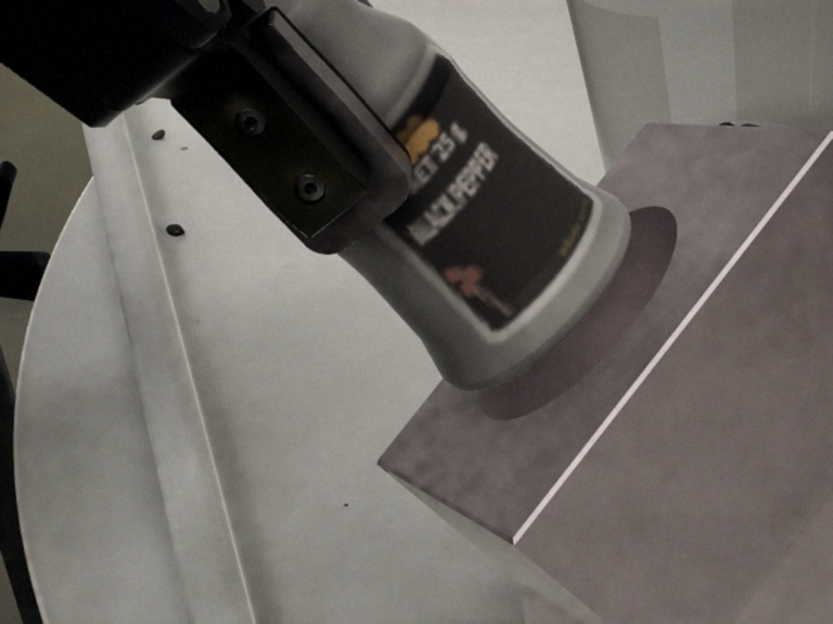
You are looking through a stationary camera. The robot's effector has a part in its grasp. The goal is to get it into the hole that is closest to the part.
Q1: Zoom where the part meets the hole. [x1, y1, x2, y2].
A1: [320, 120, 750, 550]
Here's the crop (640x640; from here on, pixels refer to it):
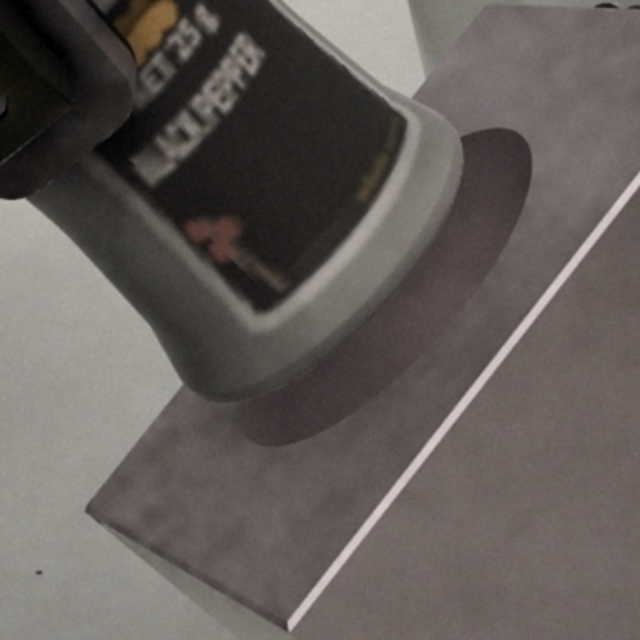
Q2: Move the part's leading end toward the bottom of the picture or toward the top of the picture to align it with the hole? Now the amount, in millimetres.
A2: up, 2.4 mm
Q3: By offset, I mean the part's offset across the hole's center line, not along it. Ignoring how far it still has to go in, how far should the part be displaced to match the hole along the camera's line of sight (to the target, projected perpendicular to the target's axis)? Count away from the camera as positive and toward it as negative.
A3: -4.5 mm
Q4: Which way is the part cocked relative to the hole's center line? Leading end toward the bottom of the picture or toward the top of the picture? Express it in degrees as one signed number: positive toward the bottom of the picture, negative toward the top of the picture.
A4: 2
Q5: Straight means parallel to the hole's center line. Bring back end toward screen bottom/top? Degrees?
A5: Toward screen bottom, 2°
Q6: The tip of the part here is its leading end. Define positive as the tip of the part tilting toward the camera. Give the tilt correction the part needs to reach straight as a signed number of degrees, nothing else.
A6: 3
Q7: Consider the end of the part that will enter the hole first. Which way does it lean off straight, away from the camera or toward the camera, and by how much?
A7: Away from the camera, 3°
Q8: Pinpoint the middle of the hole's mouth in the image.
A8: [380, 284]
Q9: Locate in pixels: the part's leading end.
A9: [324, 261]
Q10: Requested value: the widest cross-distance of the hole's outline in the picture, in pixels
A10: 408 px
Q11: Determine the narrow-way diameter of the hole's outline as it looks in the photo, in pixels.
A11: 146 px
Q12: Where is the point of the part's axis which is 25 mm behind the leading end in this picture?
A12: [180, 124]
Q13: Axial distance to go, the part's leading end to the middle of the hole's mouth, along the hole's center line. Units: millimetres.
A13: 5.5 mm
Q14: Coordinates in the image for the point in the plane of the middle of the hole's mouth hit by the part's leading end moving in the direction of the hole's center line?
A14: [357, 290]
